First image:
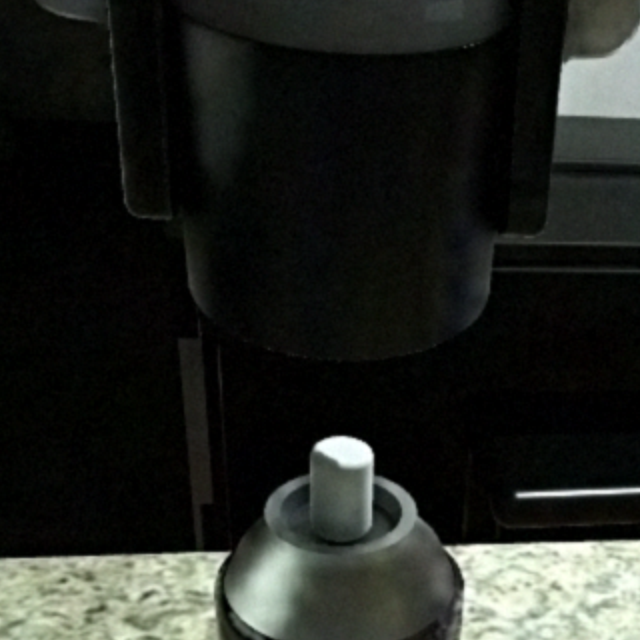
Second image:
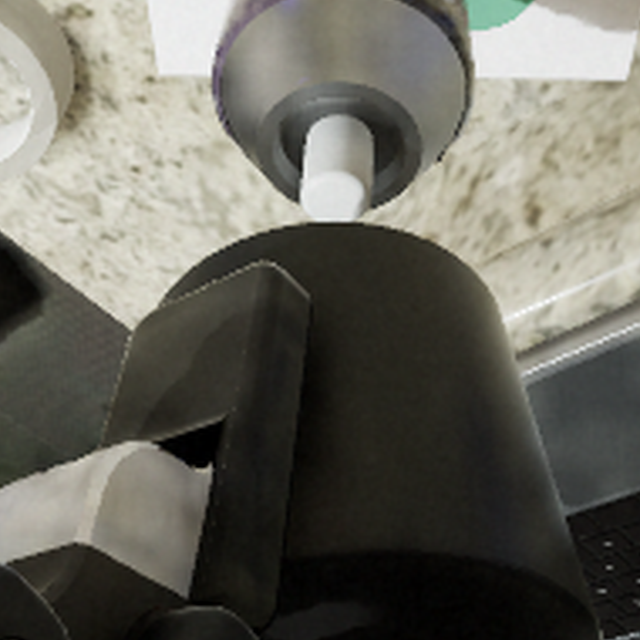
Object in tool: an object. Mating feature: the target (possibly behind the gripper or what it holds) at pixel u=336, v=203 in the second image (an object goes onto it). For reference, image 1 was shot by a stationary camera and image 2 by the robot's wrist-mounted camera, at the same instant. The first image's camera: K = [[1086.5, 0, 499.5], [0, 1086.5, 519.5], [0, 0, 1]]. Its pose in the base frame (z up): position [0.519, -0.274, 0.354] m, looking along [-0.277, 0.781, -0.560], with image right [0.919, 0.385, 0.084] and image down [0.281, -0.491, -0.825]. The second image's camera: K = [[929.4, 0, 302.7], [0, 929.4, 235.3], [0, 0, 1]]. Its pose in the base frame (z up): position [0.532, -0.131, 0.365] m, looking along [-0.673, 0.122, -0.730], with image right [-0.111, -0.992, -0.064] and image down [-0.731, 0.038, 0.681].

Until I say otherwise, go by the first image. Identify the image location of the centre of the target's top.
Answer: (341, 449)
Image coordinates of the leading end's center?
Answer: (341, 277)
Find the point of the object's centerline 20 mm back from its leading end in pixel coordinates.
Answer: (341, 167)
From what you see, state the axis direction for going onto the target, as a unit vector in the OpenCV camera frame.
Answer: [-0.08, 0.82, 0.56]
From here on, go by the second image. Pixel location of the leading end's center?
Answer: (324, 363)
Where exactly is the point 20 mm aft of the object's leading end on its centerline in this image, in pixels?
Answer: (335, 480)
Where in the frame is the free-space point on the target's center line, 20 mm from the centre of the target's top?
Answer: (331, 288)
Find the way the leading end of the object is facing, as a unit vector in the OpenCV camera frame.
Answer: [-0.05, -0.62, 0.78]
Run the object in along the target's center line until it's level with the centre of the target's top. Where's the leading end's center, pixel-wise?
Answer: (334, 204)
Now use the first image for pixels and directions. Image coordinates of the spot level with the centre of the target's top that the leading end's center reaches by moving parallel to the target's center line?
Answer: (341, 448)
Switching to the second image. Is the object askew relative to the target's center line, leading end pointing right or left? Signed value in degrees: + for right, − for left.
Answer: -6
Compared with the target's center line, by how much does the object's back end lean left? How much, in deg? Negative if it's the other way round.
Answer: -6
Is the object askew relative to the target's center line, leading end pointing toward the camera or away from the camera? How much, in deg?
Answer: away, 5°
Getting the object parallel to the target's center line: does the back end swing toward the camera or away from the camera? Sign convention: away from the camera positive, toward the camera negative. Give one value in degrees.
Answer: 5
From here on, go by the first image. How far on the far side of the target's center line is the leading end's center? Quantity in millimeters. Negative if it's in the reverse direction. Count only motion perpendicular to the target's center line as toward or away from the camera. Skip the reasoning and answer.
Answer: 0
